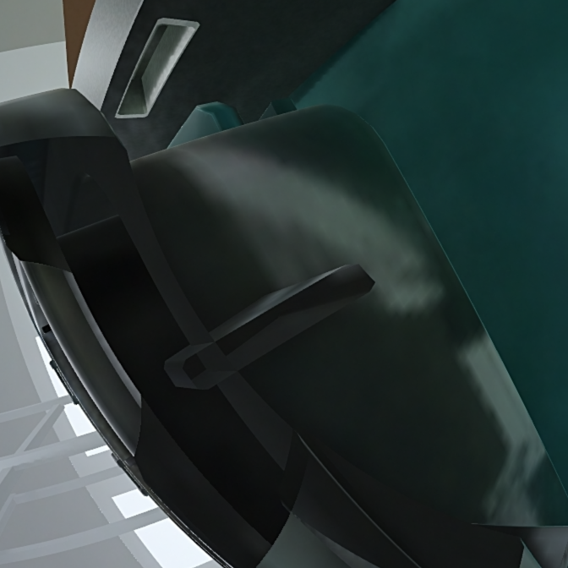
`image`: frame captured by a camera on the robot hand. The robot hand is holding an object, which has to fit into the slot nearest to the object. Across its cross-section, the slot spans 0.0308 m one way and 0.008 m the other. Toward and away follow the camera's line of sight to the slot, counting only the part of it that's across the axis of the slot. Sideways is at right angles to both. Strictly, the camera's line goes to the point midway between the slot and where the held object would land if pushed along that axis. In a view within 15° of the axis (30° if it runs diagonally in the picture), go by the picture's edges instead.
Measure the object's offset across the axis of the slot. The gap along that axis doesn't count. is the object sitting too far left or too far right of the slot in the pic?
too far right
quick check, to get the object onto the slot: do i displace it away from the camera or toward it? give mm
toward the camera, 4.9 mm
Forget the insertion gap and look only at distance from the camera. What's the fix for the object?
Move it toward the camera.
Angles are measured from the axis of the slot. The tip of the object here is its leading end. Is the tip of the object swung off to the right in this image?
No.
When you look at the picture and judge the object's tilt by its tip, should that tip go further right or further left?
The tip should go further right.
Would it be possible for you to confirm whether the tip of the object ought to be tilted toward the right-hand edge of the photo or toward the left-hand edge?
It ought to be tilted toward the right-hand edge.
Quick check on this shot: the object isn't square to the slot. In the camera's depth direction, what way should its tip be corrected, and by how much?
Away from the camera, 6°
